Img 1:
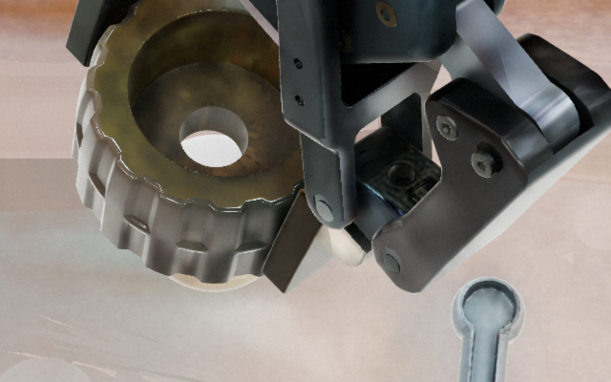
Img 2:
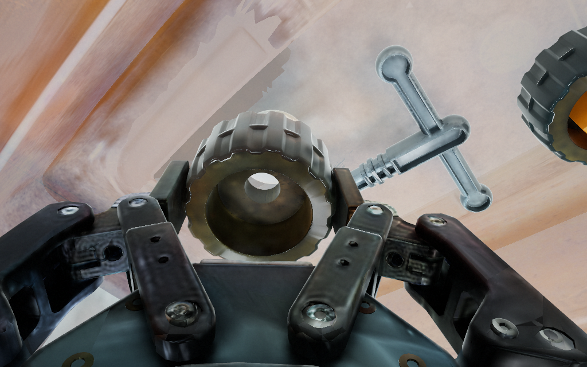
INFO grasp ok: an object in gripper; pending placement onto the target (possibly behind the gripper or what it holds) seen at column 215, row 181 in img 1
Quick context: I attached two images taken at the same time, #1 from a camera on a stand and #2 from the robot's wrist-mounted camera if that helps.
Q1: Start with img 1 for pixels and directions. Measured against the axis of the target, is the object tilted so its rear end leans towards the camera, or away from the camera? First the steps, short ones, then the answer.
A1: Leading end at (208, 162)
30 mm back along its center line: (222, 95)
If it were straight, that would be at (209, 102)
The difference has a component of 7.0 px away from the camera
At about 4.2 px/mm, that's 7.0 / 4.2 = 1.7 mm
Its rear end leans asin(1.7 / 30) = 3° that way, so its leading end points towards the camera
Answer: Away

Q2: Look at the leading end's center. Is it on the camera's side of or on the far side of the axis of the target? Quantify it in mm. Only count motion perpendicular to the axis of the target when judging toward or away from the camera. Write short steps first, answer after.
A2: Img 1: leading end at (208, 162), target at (215, 181)
Img 2: leading end at (264, 174), target at (270, 168)
Let g be the gap along the axis, d the offset away from img 1's camera, and s the offset to the right in img 1
s ≈ -1.5 mm
In img 1 it looks 4.2 mm out along the axis: 0.42 g + 0.91 d = 4.2
In img 2 it looks 3.1 mm out along the axis: 0.58 g - 0.5 d - 0.65 s = 3.1
Solving: g = 5.5 mm, d = 2.1 mm
Answer: Far side, 2.1 mm
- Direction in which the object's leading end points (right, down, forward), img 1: [-0.13, 0.46, 0.88]
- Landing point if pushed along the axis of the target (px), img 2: (265, 167)
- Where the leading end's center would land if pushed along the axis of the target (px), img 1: (208, 172)
